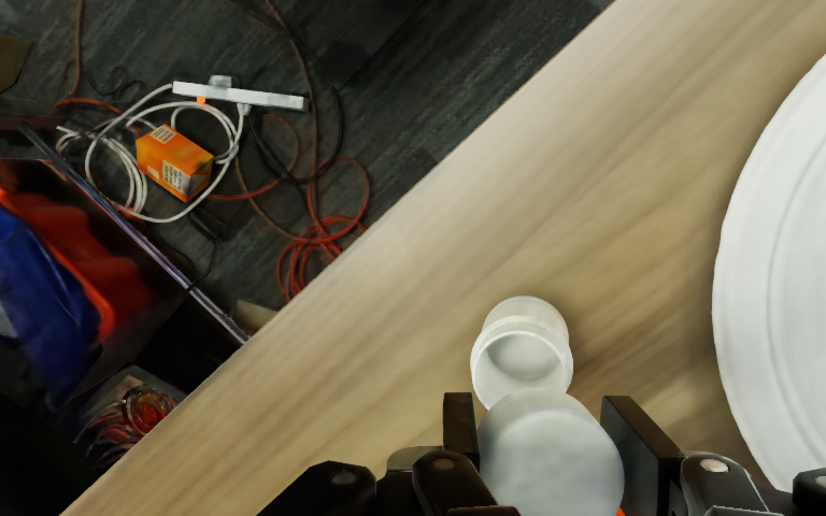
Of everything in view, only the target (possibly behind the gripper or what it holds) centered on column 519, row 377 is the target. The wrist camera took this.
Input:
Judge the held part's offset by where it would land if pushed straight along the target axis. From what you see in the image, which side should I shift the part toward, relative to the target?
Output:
The left

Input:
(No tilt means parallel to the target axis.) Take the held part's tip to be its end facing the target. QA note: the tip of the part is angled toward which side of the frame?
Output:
Left

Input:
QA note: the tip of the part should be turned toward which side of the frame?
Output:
Right

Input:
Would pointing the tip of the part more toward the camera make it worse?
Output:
No

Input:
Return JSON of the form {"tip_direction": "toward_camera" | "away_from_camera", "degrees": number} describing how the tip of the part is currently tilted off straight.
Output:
{"tip_direction": "away_from_camera", "degrees": 6}

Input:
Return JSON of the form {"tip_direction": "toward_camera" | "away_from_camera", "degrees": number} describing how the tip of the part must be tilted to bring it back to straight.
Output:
{"tip_direction": "toward_camera", "degrees": 6}

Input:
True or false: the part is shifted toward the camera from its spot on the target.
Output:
False

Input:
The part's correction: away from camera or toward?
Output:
Toward the camera.

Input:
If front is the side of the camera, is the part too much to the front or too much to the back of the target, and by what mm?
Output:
Too much to the back, 6 mm.
